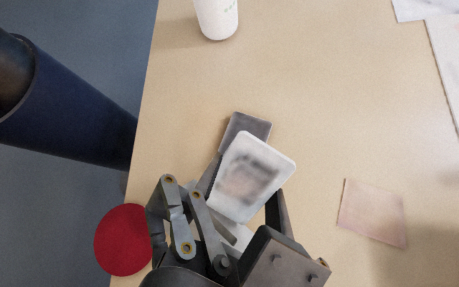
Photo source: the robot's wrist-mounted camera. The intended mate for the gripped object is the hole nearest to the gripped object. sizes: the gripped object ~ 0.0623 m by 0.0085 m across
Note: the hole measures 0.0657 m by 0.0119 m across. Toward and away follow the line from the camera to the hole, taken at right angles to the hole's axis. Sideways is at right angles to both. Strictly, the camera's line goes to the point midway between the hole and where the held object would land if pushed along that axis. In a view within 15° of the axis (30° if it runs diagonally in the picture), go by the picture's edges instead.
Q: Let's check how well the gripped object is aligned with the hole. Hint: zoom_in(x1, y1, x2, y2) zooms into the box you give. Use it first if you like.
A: zoom_in(170, 130, 320, 280)
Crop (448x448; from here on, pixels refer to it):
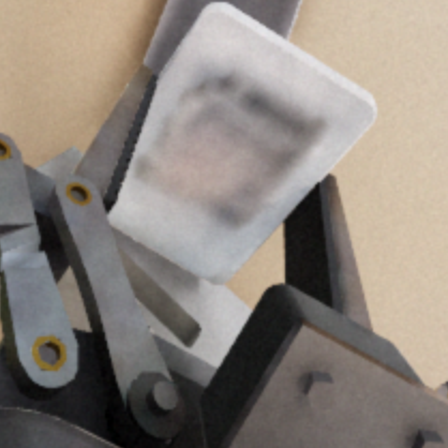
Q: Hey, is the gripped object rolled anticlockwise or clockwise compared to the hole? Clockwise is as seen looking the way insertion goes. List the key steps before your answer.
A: Across its leading end, its midline runs from (82, 200) to (217, 280)
Matched to the hole, that would run from (94, 186) to (210, 298)
So it's rolled about 19° anticlockwise
Answer: Anticlockwise
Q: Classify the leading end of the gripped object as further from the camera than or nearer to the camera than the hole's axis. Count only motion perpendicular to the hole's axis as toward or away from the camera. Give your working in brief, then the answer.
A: Leading end at (150, 241), hole at (127, 272)
Gap along the axis ≈ 9.2 mm
Pushed straight in, it lands at (138, 256)
Its miss has a component of 19.3 px further from the camera
Scale that way ≈ 2.0 px/mm
Offset = 19.3 / 2.0 = 9.6 mm
Answer: Further
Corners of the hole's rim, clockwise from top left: (53, 216), (72, 202), (204, 328), (189, 350)
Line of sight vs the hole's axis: 45°
